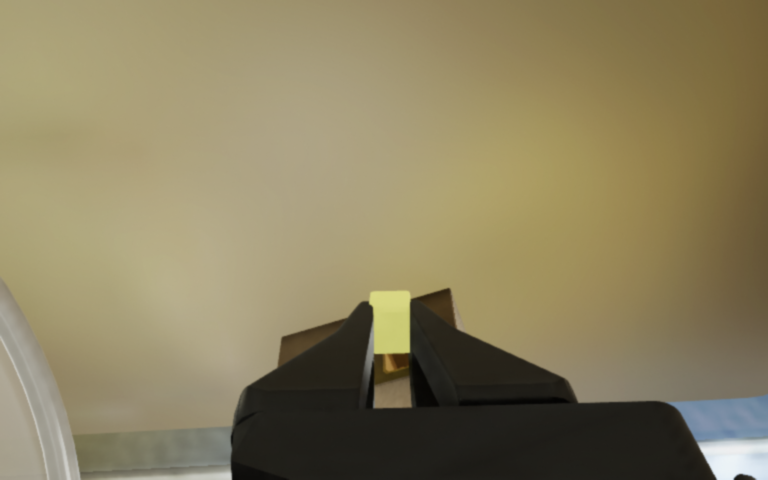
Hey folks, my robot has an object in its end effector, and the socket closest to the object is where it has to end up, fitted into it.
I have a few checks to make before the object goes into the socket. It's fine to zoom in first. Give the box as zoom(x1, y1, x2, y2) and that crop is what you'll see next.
zoom(310, 290, 450, 430)
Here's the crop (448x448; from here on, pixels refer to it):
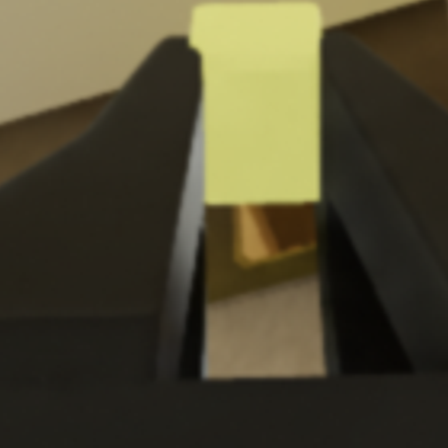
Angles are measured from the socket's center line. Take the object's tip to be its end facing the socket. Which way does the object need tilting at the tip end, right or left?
Right
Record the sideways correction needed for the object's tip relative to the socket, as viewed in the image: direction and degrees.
Right, 16.0°
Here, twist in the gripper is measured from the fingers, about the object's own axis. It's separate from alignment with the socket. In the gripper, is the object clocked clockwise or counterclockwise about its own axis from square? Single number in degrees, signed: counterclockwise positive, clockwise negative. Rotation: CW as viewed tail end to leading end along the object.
-3.8
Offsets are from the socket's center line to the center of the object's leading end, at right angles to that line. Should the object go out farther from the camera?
Yes
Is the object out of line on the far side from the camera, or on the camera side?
On the camera side, 4 mm.
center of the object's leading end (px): x=262, y=175
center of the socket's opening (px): x=309, y=201
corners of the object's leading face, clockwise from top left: x=201, y=143, x=325, y=140, x=325, y=209, x=196, y=212
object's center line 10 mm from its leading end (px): x=256, y=71
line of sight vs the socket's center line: 52.9°
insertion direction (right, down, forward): [0.33, 0.81, 0.49]
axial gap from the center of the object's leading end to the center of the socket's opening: 7 mm
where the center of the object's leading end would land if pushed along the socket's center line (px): x=290, y=240
